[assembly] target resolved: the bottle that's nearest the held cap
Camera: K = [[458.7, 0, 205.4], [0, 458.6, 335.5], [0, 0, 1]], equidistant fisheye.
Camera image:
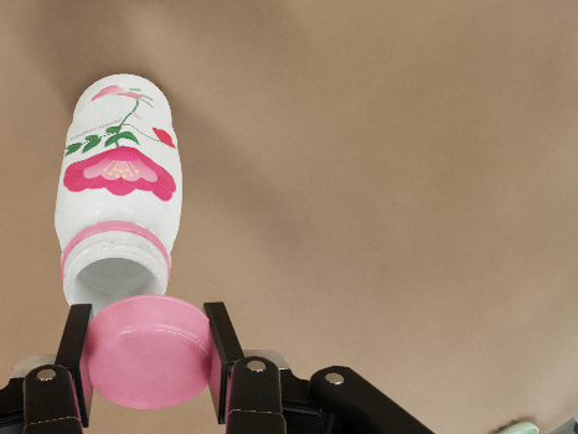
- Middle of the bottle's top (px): [115, 293]
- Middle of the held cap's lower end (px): [149, 344]
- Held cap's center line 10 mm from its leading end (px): [150, 368]
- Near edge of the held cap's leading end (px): [150, 294]
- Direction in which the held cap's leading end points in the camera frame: [-0.12, -0.71, 0.69]
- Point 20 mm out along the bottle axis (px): [114, 334]
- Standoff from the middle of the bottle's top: 24 mm
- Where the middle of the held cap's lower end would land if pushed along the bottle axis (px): [146, 294]
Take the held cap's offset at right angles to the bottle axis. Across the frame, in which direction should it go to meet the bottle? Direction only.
left
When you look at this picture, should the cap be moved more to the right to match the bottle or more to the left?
left
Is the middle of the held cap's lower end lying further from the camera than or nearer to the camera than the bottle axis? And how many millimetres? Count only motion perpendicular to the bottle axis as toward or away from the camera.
Further, 1 mm
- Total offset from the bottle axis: 11 mm
